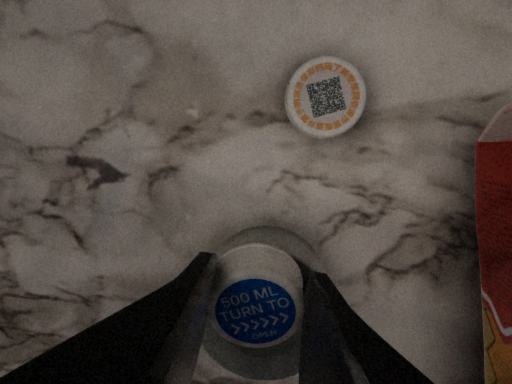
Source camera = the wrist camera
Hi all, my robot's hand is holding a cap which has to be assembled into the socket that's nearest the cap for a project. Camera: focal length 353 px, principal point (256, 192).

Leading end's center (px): (256, 282)
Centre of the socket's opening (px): (261, 317)
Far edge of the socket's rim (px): (255, 356)
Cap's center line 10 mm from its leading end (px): (255, 301)
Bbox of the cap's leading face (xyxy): [211, 242, 302, 318]
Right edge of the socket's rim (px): (305, 325)
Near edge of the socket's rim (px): (268, 276)
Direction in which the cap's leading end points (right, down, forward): [0.03, -0.37, 0.93]
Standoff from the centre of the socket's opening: 5 mm
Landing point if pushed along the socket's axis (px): (257, 276)
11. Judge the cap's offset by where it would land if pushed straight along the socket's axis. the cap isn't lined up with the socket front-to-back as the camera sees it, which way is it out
forward, toward the camera
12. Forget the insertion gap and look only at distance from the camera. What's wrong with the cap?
Too close to the camera.
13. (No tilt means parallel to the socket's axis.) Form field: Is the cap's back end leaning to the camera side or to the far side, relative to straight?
The back end leans 11° to the far side.
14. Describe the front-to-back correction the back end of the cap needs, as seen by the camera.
Leaning toward the camera
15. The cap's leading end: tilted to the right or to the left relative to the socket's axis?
Left
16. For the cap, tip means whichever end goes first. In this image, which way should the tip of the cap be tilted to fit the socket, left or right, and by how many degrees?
Right, 5 degrees
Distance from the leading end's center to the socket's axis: 16 mm
